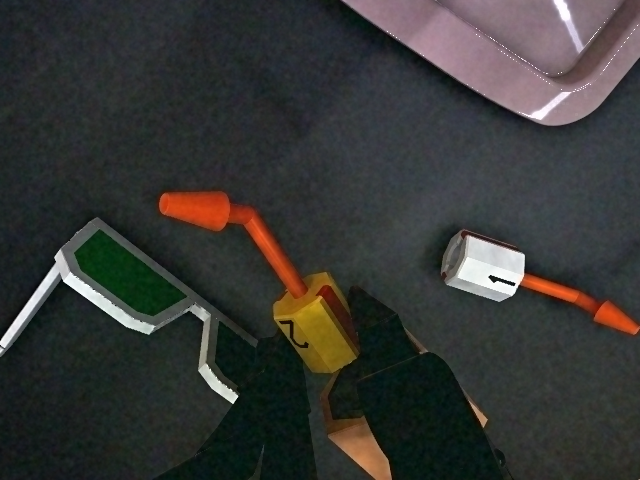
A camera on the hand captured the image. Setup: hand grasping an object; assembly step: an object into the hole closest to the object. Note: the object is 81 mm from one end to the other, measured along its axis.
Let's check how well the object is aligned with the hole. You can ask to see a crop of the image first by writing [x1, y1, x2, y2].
[150, 150, 480, 480]
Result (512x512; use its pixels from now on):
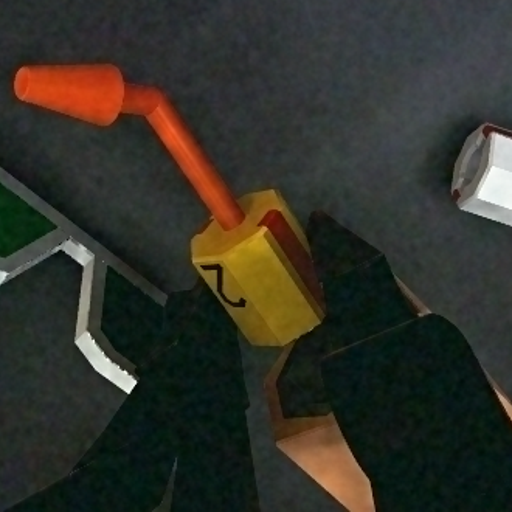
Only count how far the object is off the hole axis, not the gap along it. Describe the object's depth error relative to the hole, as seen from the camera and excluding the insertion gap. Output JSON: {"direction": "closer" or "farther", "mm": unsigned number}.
{"direction": "farther", "mm": 2.0}
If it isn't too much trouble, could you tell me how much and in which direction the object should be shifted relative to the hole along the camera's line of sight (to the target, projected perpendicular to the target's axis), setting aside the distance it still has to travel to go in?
2.0 mm toward the camera
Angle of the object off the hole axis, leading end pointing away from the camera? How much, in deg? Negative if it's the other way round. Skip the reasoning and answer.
7
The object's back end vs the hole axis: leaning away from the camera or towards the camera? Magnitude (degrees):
7° towards
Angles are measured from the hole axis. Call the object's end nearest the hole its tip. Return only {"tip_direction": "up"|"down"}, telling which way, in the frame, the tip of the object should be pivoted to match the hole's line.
{"tip_direction": "up"}
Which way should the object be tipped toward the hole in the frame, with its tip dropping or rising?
rising
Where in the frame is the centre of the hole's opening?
(334, 349)
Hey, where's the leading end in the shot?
(293, 309)
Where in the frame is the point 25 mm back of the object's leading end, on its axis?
(239, 229)
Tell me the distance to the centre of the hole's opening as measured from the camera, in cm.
17.1 cm
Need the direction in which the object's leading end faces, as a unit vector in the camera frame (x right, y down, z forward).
[0.51, 0.80, 0.31]
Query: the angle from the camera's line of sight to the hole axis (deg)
61
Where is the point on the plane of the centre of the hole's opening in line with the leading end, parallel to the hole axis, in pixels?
(331, 346)
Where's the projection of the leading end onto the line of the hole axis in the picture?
(295, 312)
